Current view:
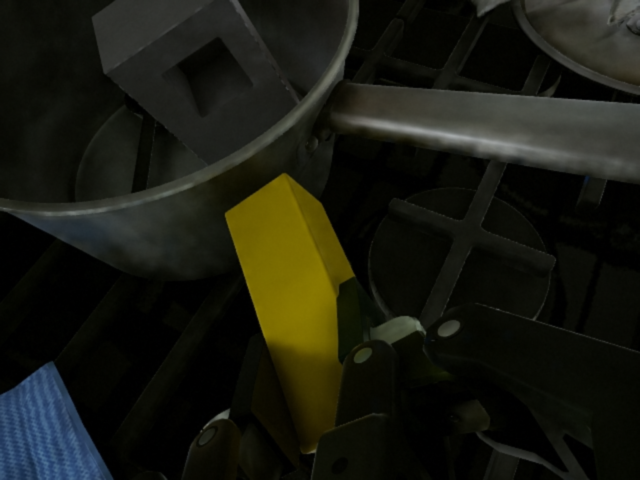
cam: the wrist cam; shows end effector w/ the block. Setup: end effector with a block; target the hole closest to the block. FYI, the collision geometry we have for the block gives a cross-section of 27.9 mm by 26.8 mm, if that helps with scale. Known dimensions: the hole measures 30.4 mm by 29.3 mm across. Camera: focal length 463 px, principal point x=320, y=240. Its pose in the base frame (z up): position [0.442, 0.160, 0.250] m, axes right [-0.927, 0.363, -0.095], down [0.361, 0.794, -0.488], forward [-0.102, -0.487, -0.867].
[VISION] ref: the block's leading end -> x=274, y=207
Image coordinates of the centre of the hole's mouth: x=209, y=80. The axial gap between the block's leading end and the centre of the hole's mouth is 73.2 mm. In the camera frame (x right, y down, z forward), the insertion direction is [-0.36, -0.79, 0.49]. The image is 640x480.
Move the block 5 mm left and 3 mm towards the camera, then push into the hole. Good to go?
No. Roll the block 6° clockwise, as seen from its rear end. Then make that move, and push it straight in.

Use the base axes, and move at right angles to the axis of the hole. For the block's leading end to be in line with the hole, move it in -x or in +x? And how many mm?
+x, 5 mm

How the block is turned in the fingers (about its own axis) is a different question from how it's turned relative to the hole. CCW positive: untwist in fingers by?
-3°

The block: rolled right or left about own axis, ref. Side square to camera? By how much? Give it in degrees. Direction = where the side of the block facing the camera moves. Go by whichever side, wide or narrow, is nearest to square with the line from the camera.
Left, 21°

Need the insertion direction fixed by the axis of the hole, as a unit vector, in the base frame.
[0.00, -1.00, 0.00]

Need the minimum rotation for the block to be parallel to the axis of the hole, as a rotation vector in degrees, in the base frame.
[0, 0, 1]

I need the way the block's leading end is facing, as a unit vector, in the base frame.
[-0.01, -1.00, 0.00]
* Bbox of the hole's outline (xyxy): [159, 35, 254, 118]
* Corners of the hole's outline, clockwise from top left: x=159, y=75, x=218, y=35, x=254, y=85, x=202, y=118
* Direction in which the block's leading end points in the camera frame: [-0.35, -0.80, 0.49]
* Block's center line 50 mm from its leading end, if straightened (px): x=325, y=328
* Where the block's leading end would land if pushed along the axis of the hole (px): x=222, y=81
